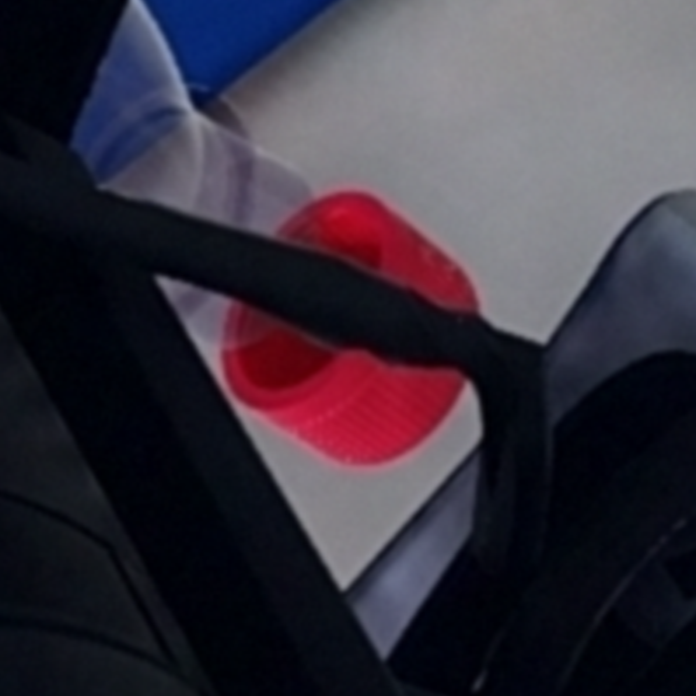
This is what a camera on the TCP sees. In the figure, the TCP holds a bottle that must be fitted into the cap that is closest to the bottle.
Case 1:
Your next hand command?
Tilt the bottle's back end 7° toward the top of the picture and 14° away from the viewer, pivoting on its leading end. Shift the bottle 1.7 mm toward the viewer. Then slide it straight in.
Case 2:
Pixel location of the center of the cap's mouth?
[306, 296]
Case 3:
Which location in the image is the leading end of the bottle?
[242, 251]
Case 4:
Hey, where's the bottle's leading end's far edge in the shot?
[186, 214]
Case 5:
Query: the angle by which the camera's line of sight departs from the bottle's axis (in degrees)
45
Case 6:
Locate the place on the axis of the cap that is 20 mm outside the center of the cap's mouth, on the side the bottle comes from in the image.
[196, 217]
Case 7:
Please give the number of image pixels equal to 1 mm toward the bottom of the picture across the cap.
7.8
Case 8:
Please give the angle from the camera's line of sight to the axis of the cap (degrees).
56
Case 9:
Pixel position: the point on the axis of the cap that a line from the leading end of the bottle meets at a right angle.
[248, 254]
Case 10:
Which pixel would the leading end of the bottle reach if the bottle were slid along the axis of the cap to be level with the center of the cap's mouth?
[300, 292]
